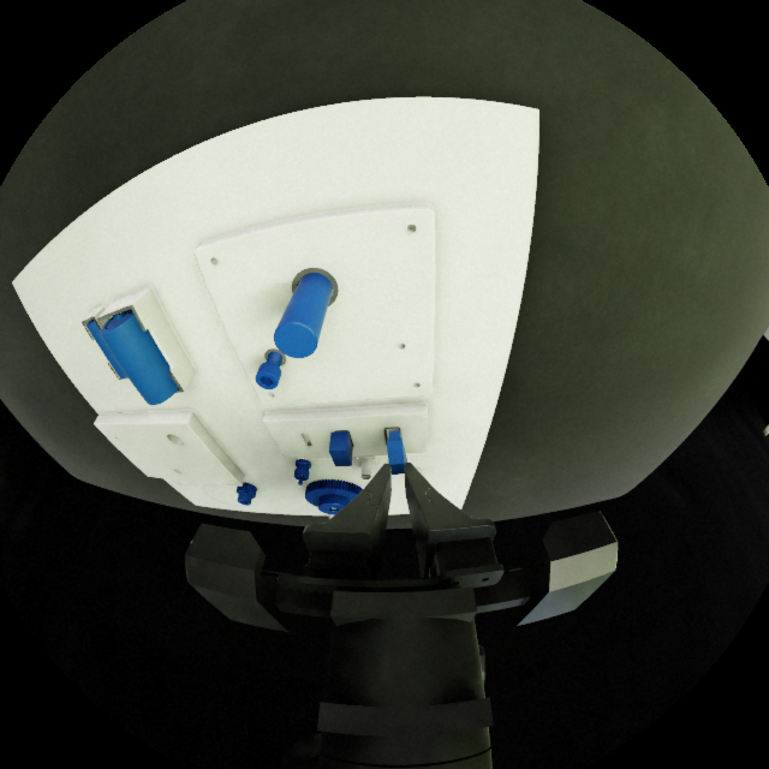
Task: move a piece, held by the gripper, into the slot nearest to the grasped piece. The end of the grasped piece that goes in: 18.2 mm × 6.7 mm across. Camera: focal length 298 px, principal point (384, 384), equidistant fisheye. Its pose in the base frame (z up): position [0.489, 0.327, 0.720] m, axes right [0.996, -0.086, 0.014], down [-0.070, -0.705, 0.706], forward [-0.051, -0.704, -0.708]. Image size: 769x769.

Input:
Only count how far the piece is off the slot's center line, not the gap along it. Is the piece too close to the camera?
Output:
Yes.
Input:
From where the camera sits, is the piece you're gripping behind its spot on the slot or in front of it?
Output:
In front
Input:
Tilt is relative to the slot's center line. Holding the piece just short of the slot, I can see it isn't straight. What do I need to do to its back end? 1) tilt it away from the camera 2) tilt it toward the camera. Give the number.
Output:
1
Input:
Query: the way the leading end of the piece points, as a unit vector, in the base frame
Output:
[-0.01, -0.21, -0.98]
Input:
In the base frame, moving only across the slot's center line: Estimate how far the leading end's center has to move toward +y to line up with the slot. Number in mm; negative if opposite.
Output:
-10
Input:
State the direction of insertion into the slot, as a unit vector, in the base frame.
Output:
[0.00, 0.00, -1.00]
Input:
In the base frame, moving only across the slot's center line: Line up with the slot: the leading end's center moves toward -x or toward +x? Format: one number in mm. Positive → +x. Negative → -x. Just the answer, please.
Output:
-3
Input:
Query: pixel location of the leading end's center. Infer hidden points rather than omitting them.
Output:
(396, 440)
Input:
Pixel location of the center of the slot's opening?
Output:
(393, 436)
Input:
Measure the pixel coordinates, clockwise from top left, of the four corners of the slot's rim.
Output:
(386, 429), (397, 428), (398, 444), (388, 444)
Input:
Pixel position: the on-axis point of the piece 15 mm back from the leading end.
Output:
(397, 456)
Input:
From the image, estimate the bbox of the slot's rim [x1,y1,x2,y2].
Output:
[386, 428, 398, 444]
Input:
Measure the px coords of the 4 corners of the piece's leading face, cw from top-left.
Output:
(389, 431), (399, 429), (404, 448), (394, 450)
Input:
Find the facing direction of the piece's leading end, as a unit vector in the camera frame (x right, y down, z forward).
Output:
[0.00, -0.54, 0.84]
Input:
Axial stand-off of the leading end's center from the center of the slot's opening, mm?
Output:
10 mm
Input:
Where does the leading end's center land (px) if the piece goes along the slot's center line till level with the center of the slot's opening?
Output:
(396, 428)
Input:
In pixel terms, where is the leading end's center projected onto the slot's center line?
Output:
(393, 448)
